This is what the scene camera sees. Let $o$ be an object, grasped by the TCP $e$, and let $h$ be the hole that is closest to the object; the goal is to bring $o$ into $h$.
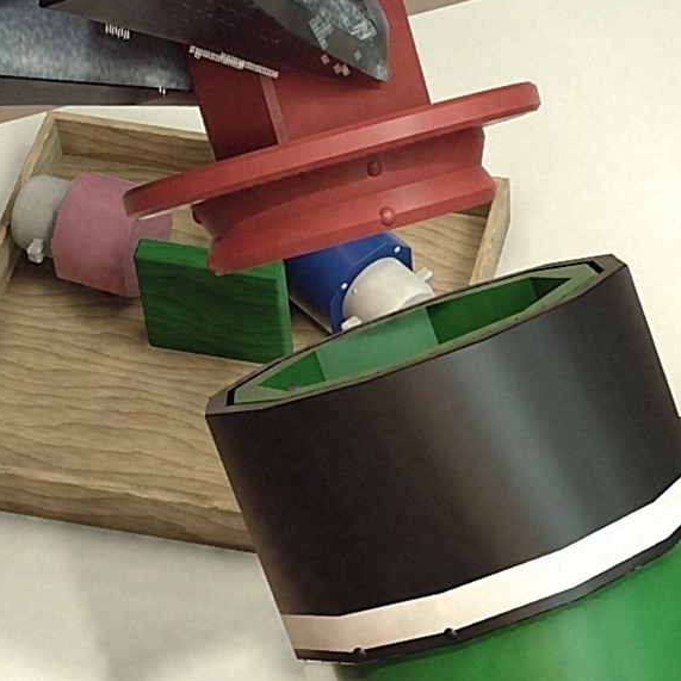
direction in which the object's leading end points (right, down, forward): [0.26, 0.95, 0.14]
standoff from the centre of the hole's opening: 14.4 mm
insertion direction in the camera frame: [0.33, 0.92, 0.22]
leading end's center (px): (356, 237)
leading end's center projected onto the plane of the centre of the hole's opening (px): (392, 336)
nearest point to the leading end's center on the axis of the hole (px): (378, 231)
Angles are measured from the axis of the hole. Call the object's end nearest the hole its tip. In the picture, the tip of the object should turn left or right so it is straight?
right
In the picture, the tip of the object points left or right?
left
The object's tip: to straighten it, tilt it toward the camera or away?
Away, by 4°.
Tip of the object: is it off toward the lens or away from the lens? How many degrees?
Toward the lens, 4°
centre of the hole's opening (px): (414, 331)
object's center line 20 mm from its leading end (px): (316, 93)
